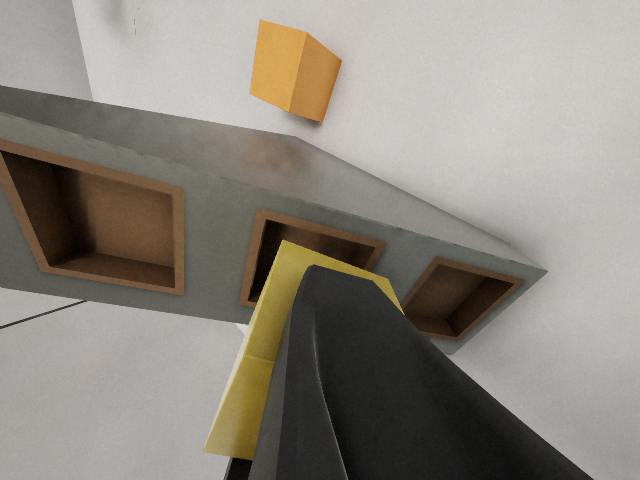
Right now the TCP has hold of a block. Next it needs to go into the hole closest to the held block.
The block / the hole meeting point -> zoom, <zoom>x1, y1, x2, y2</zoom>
<zoom>240, 140, 460, 360</zoom>
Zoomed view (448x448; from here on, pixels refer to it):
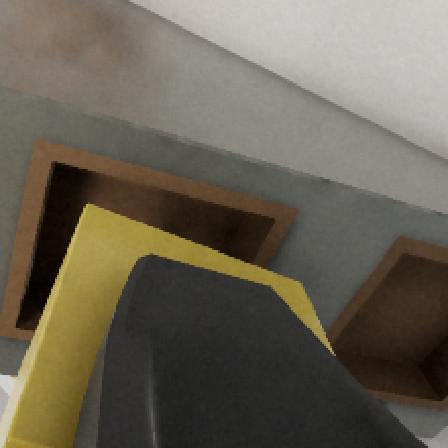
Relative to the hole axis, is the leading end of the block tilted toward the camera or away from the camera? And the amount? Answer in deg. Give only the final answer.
5° away
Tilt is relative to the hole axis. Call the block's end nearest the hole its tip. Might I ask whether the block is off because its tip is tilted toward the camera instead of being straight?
No
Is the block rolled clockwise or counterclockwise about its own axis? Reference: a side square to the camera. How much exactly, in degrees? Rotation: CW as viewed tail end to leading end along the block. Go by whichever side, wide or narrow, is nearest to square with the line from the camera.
22° clockwise
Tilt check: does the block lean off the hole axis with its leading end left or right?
Right
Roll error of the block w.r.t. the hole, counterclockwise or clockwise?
Clockwise
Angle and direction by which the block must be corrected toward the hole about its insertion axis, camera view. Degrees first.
5° counterclockwise
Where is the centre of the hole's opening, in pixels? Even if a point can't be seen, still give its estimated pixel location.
[136, 277]
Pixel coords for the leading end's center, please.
[153, 325]
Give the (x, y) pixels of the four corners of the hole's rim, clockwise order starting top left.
[51, 160], [276, 219], [197, 359], [15, 327]
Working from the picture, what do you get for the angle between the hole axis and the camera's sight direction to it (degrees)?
42
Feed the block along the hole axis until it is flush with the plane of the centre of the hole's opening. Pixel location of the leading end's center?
[151, 278]
